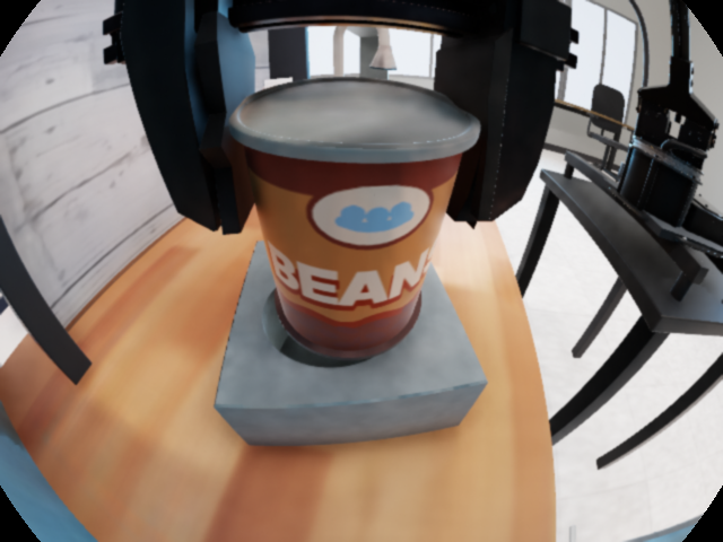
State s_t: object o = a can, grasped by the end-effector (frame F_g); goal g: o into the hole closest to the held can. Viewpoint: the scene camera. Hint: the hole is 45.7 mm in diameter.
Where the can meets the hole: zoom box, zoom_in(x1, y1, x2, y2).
zoom_in(200, 50, 590, 440)
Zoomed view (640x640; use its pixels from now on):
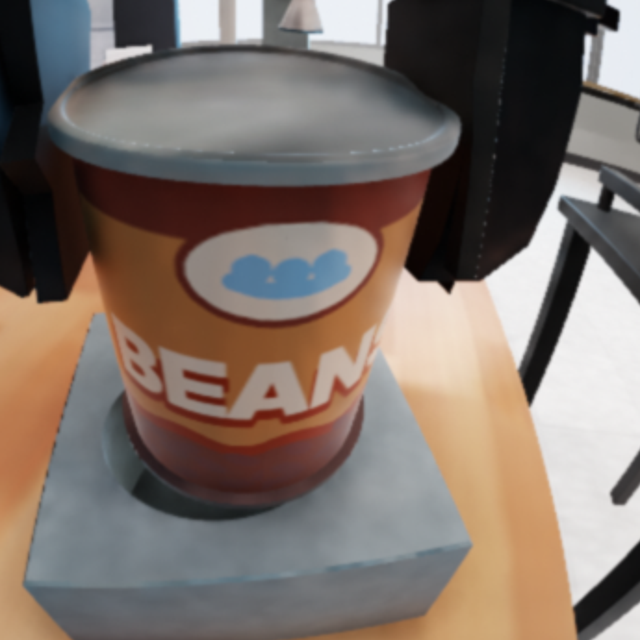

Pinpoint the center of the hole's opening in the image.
(218, 421)

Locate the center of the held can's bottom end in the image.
(243, 398)

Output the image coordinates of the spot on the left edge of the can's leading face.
(124, 402)

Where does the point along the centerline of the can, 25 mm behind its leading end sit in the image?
(246, 298)

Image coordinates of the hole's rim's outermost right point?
(334, 414)

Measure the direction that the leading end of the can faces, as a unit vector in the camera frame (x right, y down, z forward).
[-0.05, 0.66, 0.75]

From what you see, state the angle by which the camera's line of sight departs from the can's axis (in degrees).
37

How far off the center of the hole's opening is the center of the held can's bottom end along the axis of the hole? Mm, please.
4.9 mm

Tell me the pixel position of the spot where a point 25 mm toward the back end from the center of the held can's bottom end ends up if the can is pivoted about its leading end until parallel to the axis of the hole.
(240, 279)

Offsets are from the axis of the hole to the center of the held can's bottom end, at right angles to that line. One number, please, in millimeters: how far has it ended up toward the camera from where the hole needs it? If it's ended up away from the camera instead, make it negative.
-0.9 mm

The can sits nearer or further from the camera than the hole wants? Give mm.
Further, 0.9 mm.

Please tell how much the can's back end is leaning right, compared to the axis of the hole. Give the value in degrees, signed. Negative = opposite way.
2

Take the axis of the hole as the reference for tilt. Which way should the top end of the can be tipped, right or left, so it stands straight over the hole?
It should be tipped left.

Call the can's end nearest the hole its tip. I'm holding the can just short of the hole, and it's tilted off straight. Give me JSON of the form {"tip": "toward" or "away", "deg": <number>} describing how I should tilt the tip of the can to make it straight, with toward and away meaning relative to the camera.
{"tip": "toward", "deg": 12}

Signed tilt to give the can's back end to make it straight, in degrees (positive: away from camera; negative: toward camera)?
+12°
